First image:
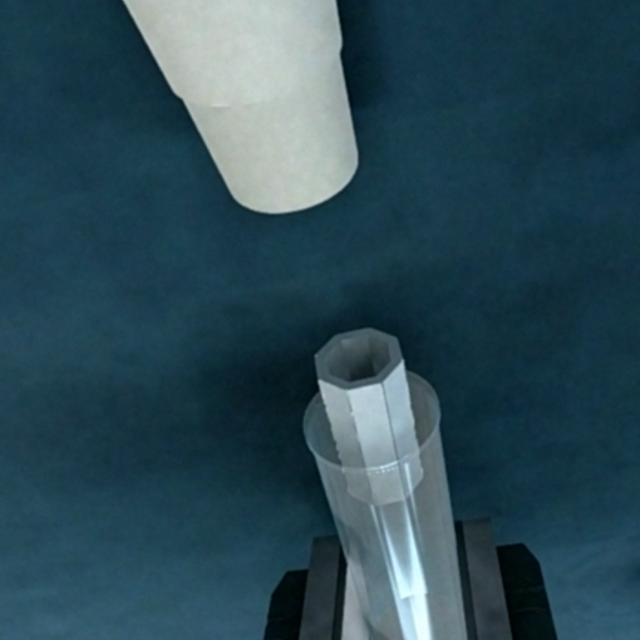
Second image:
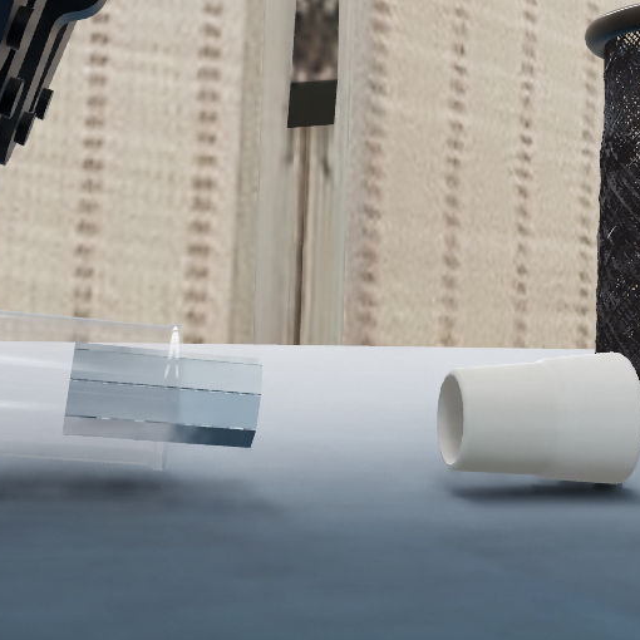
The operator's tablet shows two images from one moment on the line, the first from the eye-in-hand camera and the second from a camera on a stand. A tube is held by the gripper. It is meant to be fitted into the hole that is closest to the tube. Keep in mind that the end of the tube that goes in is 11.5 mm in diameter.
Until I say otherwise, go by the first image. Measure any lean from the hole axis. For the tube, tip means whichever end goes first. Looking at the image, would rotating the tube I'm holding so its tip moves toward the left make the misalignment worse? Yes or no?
No
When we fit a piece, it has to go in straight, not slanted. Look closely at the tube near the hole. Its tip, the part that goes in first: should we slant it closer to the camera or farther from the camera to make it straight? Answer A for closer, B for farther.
A
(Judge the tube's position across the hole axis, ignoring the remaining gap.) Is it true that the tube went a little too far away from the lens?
No
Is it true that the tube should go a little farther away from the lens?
Yes
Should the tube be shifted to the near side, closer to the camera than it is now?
No
